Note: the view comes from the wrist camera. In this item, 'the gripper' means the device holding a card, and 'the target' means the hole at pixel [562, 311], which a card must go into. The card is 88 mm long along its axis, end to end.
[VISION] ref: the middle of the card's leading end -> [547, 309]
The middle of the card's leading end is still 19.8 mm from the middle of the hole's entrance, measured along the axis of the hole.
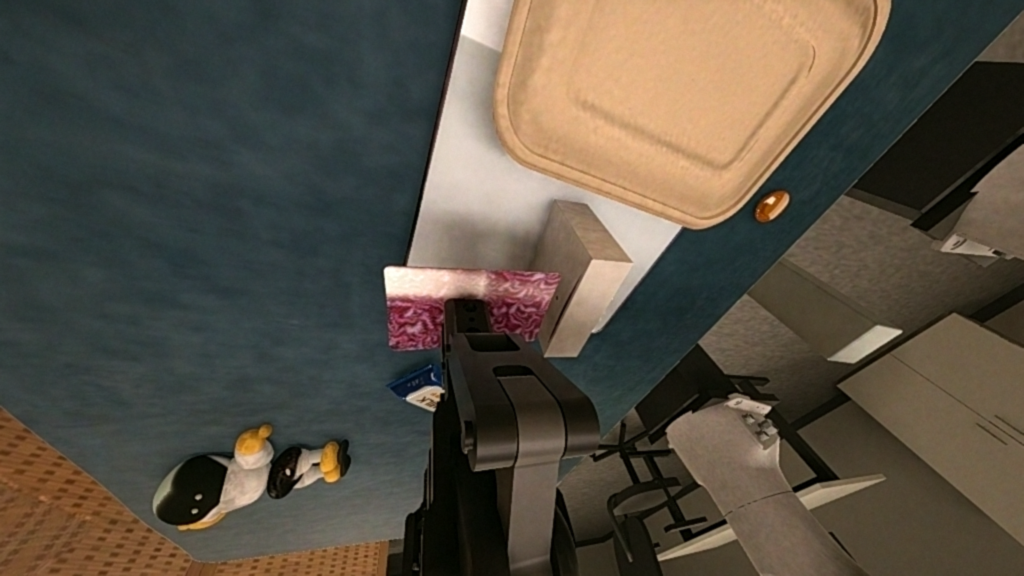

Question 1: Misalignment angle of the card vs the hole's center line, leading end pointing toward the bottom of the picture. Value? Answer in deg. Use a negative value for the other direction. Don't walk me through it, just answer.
-2
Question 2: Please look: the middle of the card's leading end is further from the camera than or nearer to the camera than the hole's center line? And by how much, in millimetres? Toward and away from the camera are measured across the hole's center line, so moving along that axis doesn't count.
19.5 mm nearer
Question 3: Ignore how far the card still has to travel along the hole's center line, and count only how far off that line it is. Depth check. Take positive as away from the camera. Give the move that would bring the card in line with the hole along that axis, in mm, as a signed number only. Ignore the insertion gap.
+19.5
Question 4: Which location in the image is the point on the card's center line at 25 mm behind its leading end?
[506, 310]
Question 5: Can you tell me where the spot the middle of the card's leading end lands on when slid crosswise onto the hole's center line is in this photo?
[535, 310]
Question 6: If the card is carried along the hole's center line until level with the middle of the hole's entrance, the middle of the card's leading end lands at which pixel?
[577, 310]
